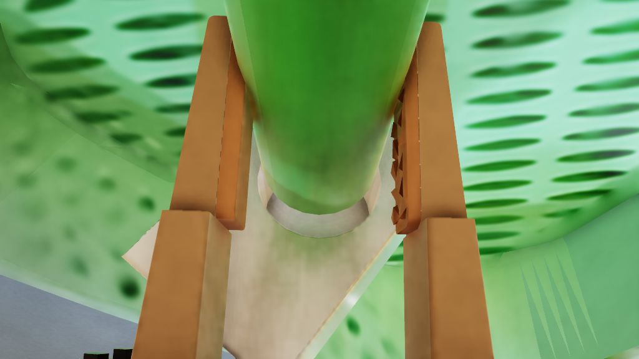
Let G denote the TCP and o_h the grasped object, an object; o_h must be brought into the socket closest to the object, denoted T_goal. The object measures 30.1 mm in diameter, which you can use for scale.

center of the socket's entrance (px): (319, 179)
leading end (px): (319, 160)
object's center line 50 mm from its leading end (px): (324, 35)
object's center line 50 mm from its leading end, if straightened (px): (327, 18)
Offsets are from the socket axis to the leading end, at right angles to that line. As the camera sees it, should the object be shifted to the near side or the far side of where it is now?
the near side
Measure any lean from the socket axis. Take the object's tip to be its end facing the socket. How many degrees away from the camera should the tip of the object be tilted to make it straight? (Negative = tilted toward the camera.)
-4°
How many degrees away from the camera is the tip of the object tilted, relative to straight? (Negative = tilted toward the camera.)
4°
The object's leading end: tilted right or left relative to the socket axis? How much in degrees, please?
0°
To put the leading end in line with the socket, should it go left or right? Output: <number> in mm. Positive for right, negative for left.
0.2
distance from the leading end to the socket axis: 3.7 mm
